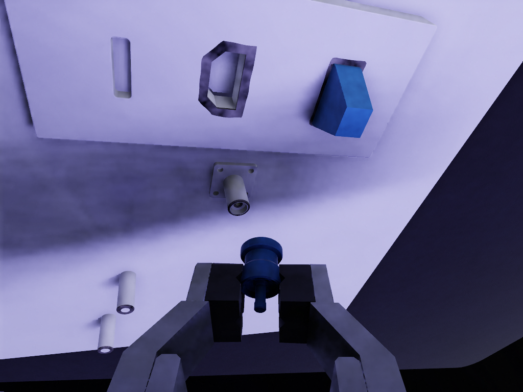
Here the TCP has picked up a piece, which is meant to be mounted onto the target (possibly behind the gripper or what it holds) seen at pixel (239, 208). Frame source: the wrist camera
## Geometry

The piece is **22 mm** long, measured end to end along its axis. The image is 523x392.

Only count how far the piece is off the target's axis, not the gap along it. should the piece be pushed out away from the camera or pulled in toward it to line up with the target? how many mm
pushed out away from the camera, 1 mm
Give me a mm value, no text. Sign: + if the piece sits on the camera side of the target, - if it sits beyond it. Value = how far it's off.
1
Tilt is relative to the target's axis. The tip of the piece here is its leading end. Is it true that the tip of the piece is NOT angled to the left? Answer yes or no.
yes
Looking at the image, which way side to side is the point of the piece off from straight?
Right
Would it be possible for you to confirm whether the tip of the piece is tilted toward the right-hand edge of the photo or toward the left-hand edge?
It is tilted toward the right-hand edge.
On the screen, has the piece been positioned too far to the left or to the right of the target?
It has been positioned too far to the right.
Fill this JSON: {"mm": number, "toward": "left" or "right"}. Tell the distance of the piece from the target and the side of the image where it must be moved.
{"mm": 4, "toward": "left"}
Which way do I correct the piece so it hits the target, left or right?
left
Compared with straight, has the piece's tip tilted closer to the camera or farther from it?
Farther from the camera.
